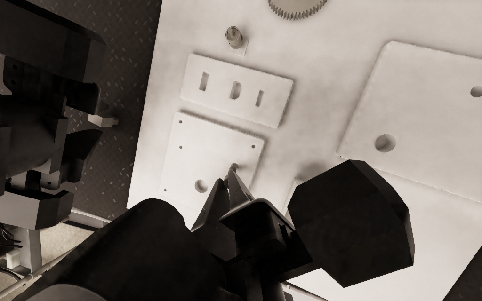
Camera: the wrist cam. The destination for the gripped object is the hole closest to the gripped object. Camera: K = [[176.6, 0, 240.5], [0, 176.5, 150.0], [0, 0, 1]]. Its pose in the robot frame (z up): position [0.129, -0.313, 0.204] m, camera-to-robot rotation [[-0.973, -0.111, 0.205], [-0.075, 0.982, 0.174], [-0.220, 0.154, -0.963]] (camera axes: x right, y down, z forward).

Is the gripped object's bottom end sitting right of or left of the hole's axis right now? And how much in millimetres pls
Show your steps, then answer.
Leading end at (232, 169), hole at (234, 166)
Gap along the axis ≈ 3.9 mm
Pushed straight in, it lands at (233, 168)
Its miss has a component of 1.1 px left
Scale that way ≈ 0.85 px/mm
Offset = 1.1 / 0.85 = 1.3 mm
Final answer: 1.3 mm left
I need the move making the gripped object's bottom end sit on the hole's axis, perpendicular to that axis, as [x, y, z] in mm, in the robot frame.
[-1.1, -2.4, 0.0]
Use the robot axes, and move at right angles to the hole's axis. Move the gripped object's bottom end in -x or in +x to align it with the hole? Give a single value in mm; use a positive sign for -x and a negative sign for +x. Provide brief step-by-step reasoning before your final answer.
Move right ≈ 1.3 mm, along [-1.00, -0.08, 0.00]
Move down in the image ≈ -2.3 mm, along [-0.08, 1.00, 0.00]
x: 1.3 × -1.0 + -2.3 × -0.08 = -1.1 mm
Final answer: 1.1
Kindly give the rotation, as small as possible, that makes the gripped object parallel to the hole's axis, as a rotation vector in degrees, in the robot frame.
[13, 11, 0]
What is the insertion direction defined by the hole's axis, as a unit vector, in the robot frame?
[0.00, 0.00, -1.00]
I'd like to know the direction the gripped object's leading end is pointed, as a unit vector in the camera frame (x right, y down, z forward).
[0.05, -0.39, 0.92]
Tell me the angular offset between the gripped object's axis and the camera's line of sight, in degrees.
29
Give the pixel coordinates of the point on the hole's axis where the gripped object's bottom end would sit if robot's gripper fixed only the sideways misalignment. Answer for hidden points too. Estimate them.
(233, 167)
